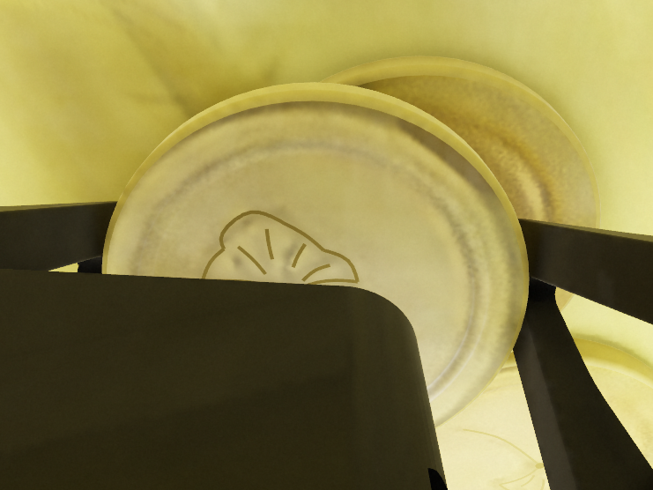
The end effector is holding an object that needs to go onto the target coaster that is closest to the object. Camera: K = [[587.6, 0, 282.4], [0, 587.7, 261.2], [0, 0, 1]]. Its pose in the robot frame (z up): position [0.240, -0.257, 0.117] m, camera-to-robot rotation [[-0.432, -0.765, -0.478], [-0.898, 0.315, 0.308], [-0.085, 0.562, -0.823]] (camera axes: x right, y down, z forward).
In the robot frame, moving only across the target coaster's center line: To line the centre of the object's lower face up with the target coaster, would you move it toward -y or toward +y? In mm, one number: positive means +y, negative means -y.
-17.8
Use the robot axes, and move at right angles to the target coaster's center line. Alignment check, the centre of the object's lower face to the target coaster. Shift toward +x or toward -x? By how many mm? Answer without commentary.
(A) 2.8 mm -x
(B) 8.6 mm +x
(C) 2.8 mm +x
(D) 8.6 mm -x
D
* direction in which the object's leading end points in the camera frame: [0.07, -0.47, 0.88]
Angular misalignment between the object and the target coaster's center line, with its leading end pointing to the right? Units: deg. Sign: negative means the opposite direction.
-1.3
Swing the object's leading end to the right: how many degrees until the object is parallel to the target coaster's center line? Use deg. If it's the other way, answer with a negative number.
1.3
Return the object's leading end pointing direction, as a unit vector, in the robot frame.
[-0.10, 0.06, -0.99]
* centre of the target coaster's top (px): (405, 253)
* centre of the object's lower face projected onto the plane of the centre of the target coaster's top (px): (313, 249)
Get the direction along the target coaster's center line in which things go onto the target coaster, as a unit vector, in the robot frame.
[0.00, 0.00, -1.00]
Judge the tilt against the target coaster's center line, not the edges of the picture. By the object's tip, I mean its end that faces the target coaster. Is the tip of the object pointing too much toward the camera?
No
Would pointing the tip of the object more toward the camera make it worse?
No
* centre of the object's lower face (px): (311, 284)
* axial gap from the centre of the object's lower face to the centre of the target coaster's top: 12.8 mm
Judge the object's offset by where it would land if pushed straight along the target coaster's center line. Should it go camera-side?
No.
